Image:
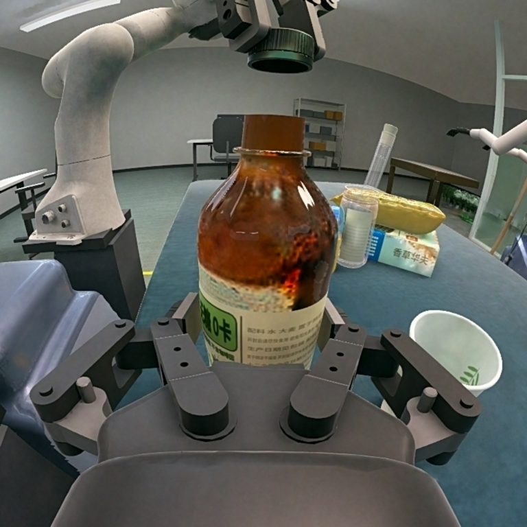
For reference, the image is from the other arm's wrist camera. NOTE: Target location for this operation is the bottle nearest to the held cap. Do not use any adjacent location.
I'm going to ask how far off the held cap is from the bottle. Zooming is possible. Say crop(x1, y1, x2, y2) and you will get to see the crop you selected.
crop(200, 20, 340, 160)
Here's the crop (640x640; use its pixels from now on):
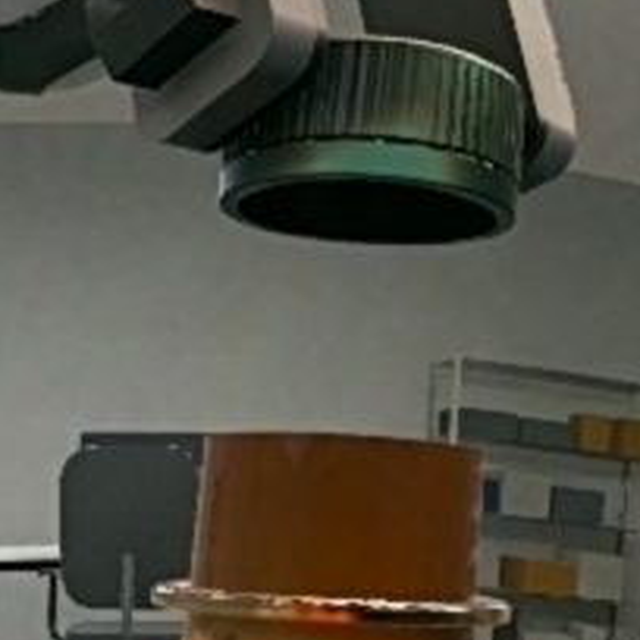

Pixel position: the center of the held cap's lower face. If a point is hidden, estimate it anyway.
[367, 214]

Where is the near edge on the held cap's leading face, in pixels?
[369, 175]

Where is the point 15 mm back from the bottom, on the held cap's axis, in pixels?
[373, 90]

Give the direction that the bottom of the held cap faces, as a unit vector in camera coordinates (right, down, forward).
[-0.05, 0.88, 0.47]

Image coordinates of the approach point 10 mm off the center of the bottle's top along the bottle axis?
[350, 336]

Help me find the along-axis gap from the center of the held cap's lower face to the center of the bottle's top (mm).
26.8 mm

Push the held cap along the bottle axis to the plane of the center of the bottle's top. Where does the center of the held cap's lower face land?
[355, 451]

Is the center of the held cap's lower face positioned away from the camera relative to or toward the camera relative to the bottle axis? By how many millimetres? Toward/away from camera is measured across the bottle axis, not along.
Can't tell exactly from this view: probably between 1.0 mm toward and 23.0 mm away. I'd look again from closer, or from another side.
